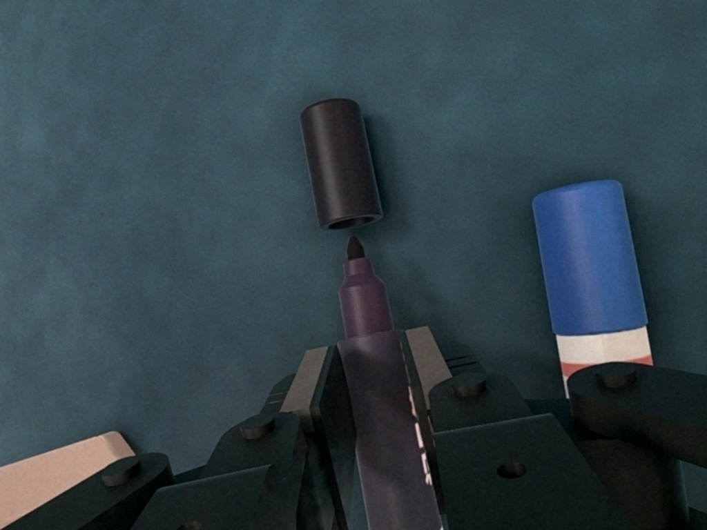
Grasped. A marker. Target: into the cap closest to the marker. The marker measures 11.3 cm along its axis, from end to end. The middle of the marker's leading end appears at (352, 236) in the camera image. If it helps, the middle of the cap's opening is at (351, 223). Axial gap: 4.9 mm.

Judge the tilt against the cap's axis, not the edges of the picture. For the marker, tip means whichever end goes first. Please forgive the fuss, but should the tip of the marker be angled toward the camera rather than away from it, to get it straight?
Yes
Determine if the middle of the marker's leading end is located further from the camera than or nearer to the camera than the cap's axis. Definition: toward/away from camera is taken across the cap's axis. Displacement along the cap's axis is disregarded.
nearer
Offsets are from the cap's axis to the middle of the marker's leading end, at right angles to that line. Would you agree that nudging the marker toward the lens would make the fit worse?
Yes
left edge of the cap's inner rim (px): (328, 227)
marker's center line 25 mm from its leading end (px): (370, 333)
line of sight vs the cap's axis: 79 degrees
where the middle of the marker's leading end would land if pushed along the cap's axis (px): (348, 217)
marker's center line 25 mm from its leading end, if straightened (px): (371, 333)
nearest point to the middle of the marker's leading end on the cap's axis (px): (354, 240)
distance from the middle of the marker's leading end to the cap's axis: 0.0078 m
